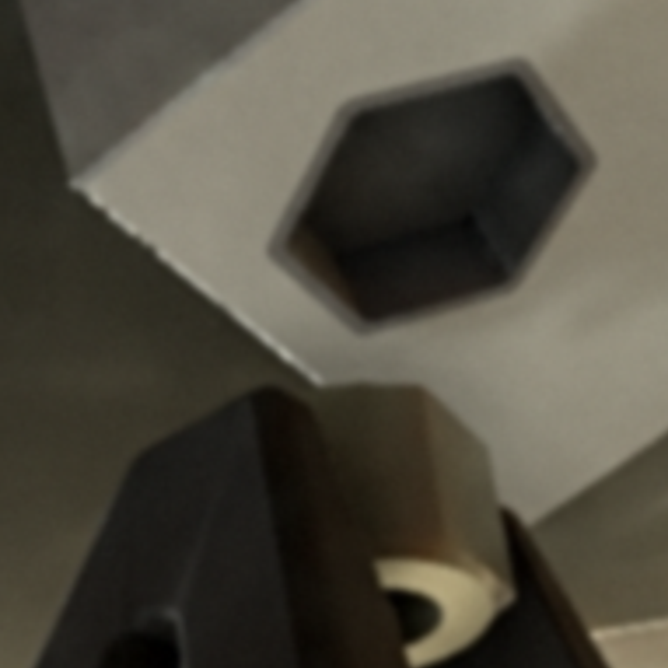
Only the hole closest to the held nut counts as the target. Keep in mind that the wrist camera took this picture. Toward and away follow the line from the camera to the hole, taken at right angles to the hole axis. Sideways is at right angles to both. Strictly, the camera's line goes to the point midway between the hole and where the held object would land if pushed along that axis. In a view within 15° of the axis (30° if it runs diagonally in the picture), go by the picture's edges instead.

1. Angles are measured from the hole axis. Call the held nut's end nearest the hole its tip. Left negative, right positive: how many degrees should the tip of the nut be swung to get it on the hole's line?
-14°

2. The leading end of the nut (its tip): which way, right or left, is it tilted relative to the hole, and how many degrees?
Right, 14°

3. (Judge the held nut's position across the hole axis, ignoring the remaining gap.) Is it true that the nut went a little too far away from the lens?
Yes

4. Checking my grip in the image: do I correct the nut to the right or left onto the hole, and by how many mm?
Right, 13.1 mm
